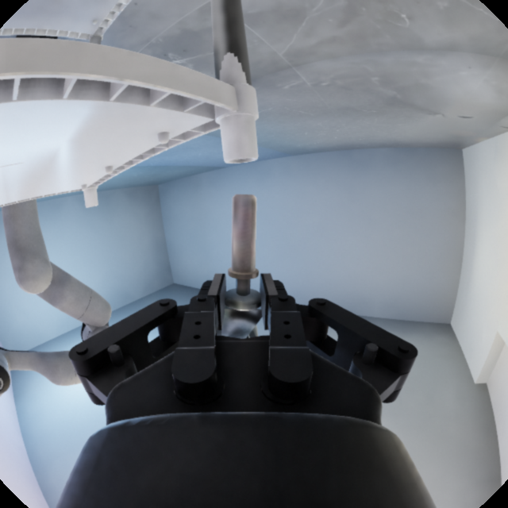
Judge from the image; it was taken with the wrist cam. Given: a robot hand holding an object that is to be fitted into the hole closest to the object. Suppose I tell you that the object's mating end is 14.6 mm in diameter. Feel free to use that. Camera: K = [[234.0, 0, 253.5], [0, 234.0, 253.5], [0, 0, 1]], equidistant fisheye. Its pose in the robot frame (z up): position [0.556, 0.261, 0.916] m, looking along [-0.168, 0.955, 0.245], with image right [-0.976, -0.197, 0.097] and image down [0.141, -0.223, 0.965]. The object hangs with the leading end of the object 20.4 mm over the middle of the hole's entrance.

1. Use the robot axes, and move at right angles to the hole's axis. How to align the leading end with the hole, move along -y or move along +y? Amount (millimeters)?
Can't tell exactly from this view: probably between 9.0 mm -y and 3.0 mm +y. I'd look again from closer, or from another side.
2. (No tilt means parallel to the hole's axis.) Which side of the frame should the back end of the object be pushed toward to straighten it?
Right
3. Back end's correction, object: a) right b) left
a
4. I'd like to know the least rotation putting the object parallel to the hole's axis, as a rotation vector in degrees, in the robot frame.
[0, -8, 0]
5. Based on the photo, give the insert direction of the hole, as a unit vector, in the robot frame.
[0.00, 0.00, -1.00]
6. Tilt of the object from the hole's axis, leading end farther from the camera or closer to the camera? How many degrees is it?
farther, 1 degree
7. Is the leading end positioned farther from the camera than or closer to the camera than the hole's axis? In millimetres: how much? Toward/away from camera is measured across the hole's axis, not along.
Can't tell exactly from this view: somewhere between 12.0 mm closer and 4.0 mm farther. A closer look or another angle would help.
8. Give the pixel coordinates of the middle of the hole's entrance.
(241, 160)
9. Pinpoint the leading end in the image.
(244, 194)
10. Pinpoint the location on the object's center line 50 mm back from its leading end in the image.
(242, 275)
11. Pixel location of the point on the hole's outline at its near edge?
(241, 158)
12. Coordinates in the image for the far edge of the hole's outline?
(241, 162)
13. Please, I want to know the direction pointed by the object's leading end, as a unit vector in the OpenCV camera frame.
[0.04, -0.97, -0.23]
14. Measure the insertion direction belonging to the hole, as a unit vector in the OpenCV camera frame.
[-0.10, -0.96, -0.25]
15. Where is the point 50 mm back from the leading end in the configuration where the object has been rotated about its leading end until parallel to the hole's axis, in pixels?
(252, 274)
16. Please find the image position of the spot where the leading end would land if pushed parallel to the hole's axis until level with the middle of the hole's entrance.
(241, 161)
